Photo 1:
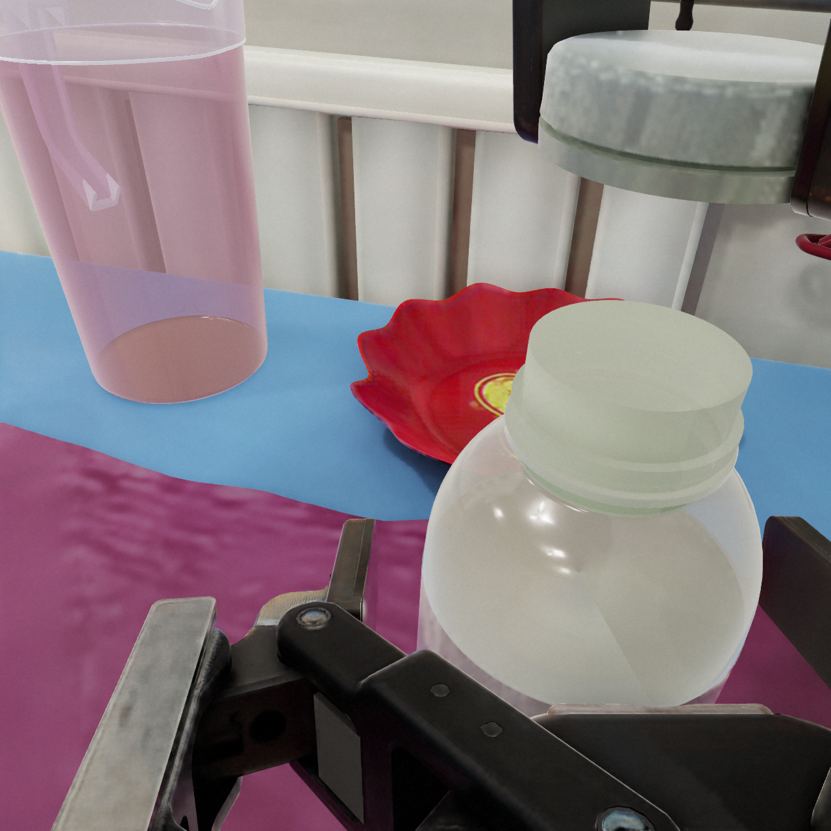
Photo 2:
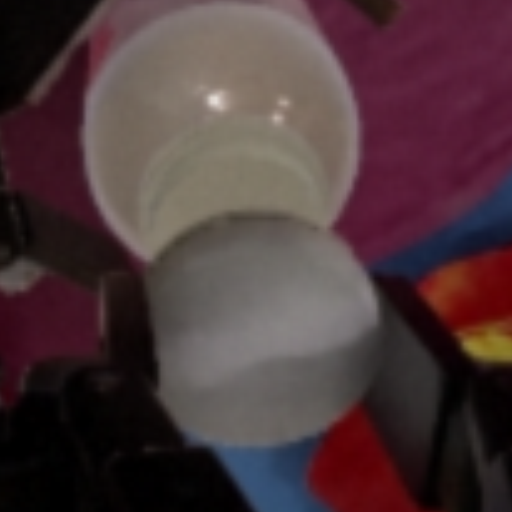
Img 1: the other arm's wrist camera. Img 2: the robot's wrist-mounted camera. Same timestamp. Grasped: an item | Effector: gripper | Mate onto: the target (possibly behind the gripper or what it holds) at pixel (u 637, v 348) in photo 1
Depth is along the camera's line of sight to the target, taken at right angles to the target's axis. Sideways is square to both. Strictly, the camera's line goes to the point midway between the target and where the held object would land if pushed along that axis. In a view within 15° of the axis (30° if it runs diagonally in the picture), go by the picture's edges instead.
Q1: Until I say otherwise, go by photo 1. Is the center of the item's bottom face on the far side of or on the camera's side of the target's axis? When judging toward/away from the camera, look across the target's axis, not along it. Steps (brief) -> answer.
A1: Photo 1: leading end at [687, 152], target at [637, 348]
Photo 2: leading end at [249, 314], target at [239, 240]
Let g be the gap along the axis, d the offset away from photo 1's camera, and s the offset to the right in photo 1
s ≈ 0.7 mm
In photo 1 it looks 26.3 mm out along the axis: 0.88 g + 0.48 d = 26.3
In photo 2 it looks 12.3 mm out along the axis: 0.48 g + 0.85 d + 0.21 s = 12.3
Solving: g = 31.9 mm, d = -3.7 mm
Final answer: Camera's side

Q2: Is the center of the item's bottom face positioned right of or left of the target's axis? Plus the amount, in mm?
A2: Right, 0.7 mm
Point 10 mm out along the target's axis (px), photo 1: [650, 292]
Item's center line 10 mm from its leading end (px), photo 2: [257, 347]
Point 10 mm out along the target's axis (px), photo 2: [245, 265]
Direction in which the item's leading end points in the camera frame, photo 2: [0.06, -0.47, 0.88]
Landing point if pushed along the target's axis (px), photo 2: [228, 228]
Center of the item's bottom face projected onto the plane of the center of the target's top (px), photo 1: [639, 359]
